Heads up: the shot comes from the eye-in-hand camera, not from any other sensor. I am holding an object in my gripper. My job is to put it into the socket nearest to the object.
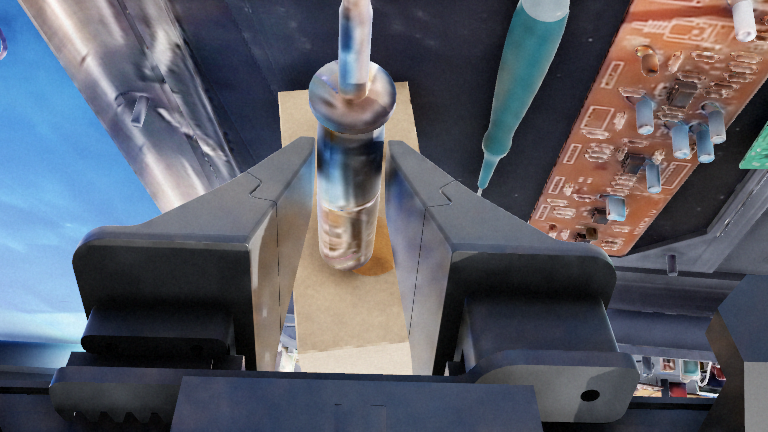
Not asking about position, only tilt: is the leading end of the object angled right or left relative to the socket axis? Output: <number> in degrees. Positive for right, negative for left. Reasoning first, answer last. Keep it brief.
Leading end at (346, 248)
50 mm back along its center line: (349, 164)
If it were straight, that would be at (343, 165)
The difference has a component of 6.0 px right
At about 3.86 px/mm, that's 6.0 / 3.86 = 1.6 mm
Its tail end leans asin(1.6 / 50) = 2° that way, so its leading end points left
Answer: -2

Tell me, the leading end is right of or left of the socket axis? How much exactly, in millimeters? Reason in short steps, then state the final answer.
Leading end at (346, 248), socket at (370, 244)
Gap along the axis ≈ 1.6 mm
Pushed straight in, it lands at (346, 250)
Its miss has a component of 24.4 px left
Scale that way ≈ 3.12 px/mm
Offset = 24.4 / 3.12 = 7.8 mm
Answer: left, 7.8 mm

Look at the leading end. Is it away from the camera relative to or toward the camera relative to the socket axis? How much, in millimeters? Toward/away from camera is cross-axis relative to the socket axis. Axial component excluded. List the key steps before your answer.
Leading end at (346, 248), socket at (370, 244)
Gap along the axis ≈ 1.6 mm
Pushed straight in, it lands at (346, 250)
Its miss has a component of 5.4 px toward the camera
Scale that way ≈ 2.82 px/mm
Offset = 5.4 / 2.82 = 1.9 mm
Answer: toward, 1.9 mm

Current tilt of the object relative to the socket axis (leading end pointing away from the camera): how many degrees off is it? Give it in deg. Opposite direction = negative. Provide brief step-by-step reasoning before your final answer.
If it were straight, the object would be seen about 25° from end-on
It's seen about 26° from end-on
Its tail end leans 26 - 25 = 1° away from the camera, so its leading end points toward the camera
Answer: -1
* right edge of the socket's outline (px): (404, 244)
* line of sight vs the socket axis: 25 deg
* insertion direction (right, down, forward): [-0.03, 0.46, 0.89]
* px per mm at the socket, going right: 3.1
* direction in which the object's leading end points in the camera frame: [-0.06, 0.47, 0.88]
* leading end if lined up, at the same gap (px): (370, 242)
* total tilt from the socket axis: 2 deg
